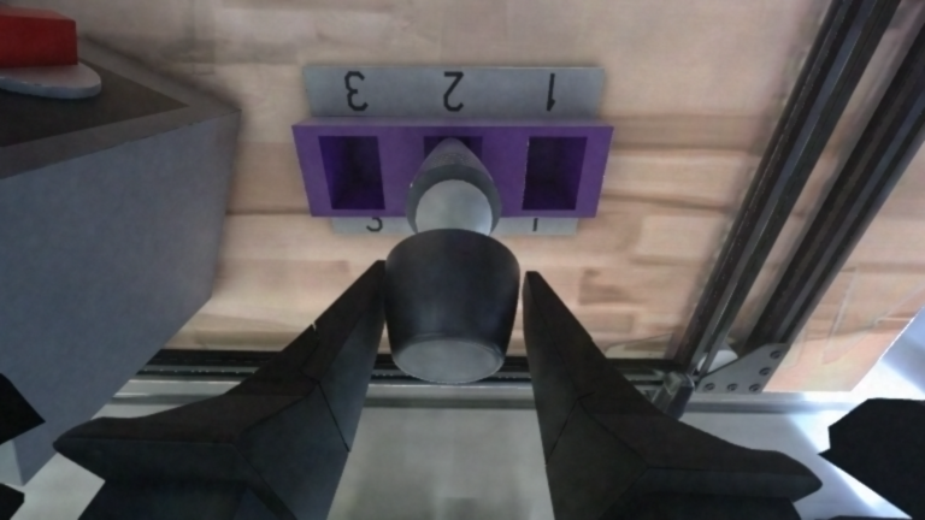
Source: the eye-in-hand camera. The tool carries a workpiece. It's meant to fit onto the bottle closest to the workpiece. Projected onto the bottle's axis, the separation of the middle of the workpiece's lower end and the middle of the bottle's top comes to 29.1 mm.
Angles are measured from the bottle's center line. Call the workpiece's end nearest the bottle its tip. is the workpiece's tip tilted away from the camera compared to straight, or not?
no
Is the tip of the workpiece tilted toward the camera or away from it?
toward
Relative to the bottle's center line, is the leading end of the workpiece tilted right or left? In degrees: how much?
right, 1°
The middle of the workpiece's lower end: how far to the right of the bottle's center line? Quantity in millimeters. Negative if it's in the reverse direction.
+0.2
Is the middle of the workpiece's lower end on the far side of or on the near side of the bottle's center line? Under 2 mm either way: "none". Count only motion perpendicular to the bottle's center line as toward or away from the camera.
none
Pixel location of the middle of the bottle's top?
[453, 236]
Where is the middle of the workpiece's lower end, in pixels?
[452, 275]
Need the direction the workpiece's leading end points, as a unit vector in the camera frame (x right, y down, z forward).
[0.03, -0.76, 0.65]
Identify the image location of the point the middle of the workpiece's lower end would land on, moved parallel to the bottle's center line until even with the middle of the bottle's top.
[454, 236]
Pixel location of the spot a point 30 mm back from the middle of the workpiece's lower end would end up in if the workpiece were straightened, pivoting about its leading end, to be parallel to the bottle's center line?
[450, 337]
